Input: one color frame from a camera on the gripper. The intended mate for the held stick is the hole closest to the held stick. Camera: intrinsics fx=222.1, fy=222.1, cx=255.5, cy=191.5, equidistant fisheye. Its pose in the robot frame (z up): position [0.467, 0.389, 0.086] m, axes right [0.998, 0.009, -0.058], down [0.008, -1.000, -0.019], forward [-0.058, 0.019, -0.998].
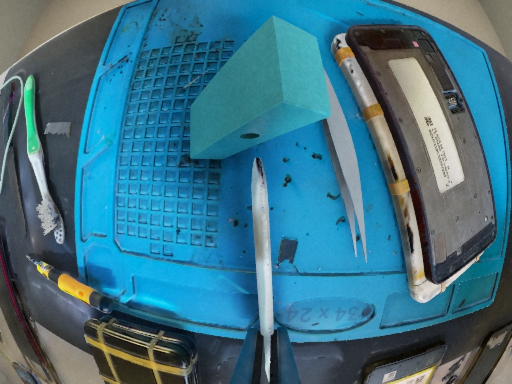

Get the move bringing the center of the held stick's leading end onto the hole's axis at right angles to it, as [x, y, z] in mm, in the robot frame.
[-1.7, -0.1, 8.9]
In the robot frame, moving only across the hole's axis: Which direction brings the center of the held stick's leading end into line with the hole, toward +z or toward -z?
+z
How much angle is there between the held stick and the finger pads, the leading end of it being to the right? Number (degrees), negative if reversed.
0
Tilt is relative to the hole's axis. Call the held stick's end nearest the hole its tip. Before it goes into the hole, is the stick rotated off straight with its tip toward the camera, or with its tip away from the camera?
It's rotated with its tip toward the camera.
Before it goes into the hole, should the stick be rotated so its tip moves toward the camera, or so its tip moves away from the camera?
It should be rotated so its tip moves away from the camera.
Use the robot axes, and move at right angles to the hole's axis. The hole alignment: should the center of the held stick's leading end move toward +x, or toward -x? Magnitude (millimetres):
-x, 1.7 mm
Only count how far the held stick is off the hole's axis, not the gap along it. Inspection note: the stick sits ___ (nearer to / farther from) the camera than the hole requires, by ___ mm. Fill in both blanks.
Farther from, 8.8 mm
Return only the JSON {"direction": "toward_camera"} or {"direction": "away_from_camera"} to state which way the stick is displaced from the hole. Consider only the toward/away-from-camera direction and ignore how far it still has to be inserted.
{"direction": "away_from_camera"}
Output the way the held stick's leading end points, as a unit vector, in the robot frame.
[-0.06, 0.99, 0.12]
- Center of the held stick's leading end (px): (257, 157)
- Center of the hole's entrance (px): (249, 136)
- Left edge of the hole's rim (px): (239, 136)
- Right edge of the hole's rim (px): (259, 135)
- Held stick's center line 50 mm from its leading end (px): (264, 282)
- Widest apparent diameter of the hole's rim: 20 px
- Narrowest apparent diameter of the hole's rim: 5 px
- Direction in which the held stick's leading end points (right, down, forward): [-0.06, -0.99, -0.10]
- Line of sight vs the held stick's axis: 87°
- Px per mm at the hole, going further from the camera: 0.8
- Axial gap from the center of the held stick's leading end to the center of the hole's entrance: 5.9 mm
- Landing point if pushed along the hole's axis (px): (256, 142)
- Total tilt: 7°
